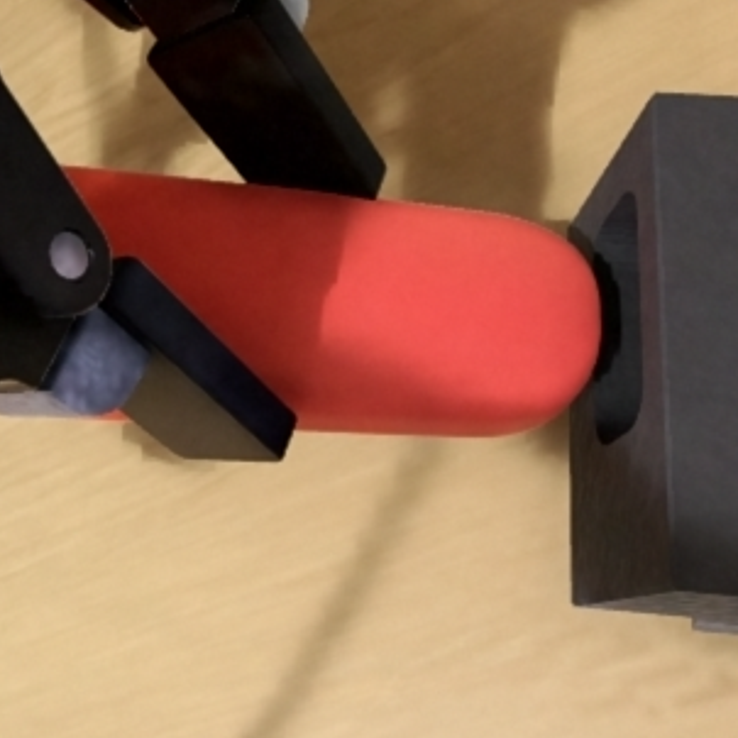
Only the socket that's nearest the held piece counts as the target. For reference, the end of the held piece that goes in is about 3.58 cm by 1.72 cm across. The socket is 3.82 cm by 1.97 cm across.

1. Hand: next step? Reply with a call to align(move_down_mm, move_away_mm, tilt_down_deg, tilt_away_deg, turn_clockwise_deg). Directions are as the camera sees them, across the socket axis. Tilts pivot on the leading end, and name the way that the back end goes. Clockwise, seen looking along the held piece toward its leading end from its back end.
align(-2.5, -4.7, 1, 0, 5)
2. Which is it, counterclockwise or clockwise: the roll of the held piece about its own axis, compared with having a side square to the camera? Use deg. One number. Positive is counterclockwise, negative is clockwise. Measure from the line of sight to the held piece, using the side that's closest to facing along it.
28
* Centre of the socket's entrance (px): (615, 319)
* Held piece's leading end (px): (588, 333)
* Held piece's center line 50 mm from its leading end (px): (279, 308)
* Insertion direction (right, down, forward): [0.99, 0.08, -0.07]
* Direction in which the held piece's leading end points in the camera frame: [0.99, 0.09, -0.06]
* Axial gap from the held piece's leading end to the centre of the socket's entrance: 2.3 mm
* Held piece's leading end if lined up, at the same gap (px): (600, 318)
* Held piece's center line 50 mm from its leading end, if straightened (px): (279, 311)
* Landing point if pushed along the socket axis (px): (603, 334)
